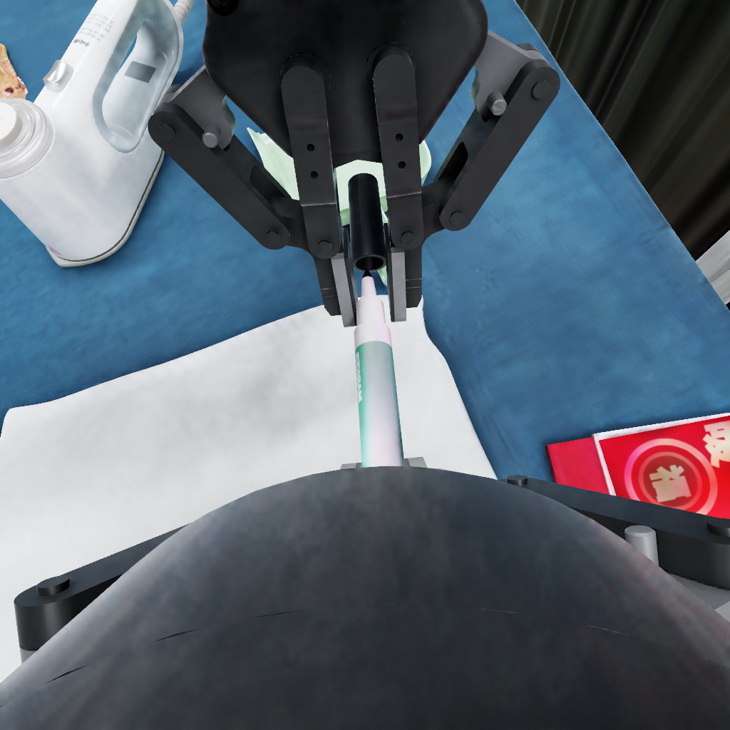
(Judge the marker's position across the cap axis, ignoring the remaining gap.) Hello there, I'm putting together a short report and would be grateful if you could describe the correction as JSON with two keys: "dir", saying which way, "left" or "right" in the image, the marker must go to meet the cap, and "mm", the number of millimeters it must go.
{"dir": "right", "mm": 2}

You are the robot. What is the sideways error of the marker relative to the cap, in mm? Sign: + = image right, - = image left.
-2 mm

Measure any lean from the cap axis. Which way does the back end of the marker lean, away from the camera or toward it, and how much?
Toward the camera, 15 degrees.

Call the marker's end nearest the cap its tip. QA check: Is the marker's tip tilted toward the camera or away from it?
The tip is tilted 15° away from the camera.
